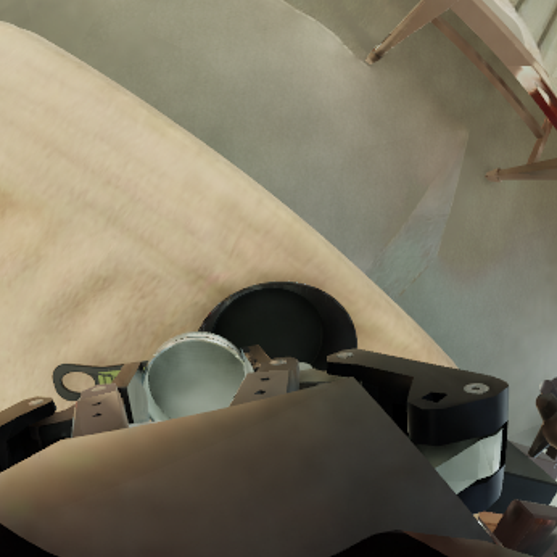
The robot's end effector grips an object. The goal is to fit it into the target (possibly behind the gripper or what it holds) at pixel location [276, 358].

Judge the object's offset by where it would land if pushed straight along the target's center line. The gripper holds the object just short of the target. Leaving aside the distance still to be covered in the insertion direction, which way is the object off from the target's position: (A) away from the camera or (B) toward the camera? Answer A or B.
B
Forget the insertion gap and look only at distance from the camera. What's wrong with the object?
Too close to the camera.
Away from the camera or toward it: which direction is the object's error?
Toward the camera.
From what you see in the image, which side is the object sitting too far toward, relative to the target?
The left
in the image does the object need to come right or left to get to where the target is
right
